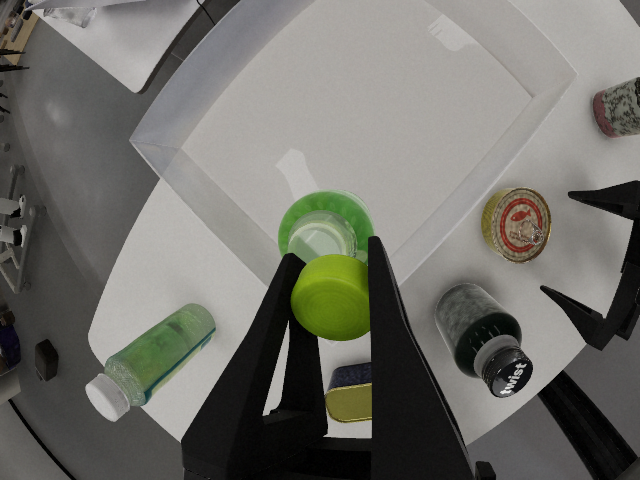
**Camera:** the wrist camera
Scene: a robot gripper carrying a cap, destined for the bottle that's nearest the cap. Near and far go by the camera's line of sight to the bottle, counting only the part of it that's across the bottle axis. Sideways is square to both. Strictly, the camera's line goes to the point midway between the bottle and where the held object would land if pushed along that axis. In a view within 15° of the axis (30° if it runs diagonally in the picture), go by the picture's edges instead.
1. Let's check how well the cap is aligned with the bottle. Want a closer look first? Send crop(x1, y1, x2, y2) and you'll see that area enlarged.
crop(270, 170, 450, 350)
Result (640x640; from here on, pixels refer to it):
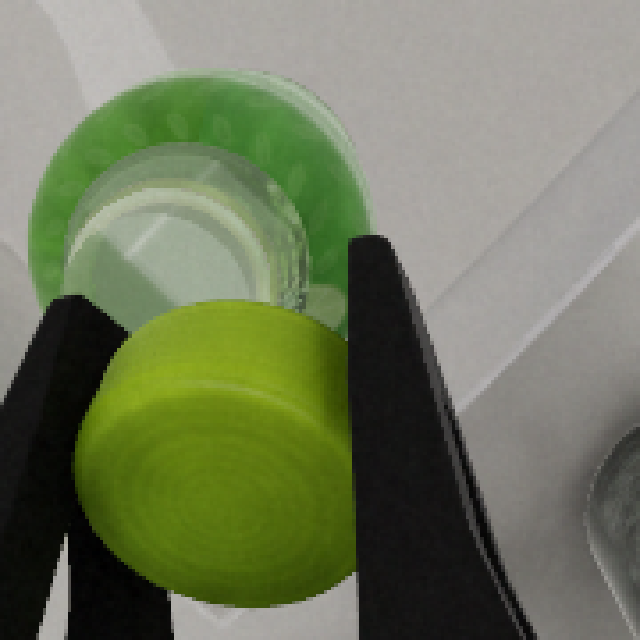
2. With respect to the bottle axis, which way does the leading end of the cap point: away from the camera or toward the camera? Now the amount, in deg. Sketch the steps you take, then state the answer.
If it were straight, the cap would be seen about 21° from end-on
It's seen about 39° from end-on
Its rear end leans 39 - 21 = 18° away from the camera, so its leading end points toward the camera
So: Toward, 18°
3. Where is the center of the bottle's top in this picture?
(153, 310)
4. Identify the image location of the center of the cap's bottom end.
(246, 429)
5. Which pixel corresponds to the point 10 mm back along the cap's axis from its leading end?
(226, 494)
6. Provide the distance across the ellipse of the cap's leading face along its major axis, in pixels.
301 px
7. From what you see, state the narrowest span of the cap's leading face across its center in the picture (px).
232 px
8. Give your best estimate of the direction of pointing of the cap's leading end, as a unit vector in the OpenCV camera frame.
[0.24, -0.46, 0.86]
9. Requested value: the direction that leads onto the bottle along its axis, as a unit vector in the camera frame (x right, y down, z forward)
[0.15, -0.17, 0.97]
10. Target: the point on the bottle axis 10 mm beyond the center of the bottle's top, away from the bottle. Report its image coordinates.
(139, 329)
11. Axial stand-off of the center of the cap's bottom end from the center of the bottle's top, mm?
31.4 mm
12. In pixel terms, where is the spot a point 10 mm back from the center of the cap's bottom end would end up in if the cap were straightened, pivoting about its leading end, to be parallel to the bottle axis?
(237, 467)
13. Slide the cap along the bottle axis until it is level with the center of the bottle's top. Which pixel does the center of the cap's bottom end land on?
(265, 345)
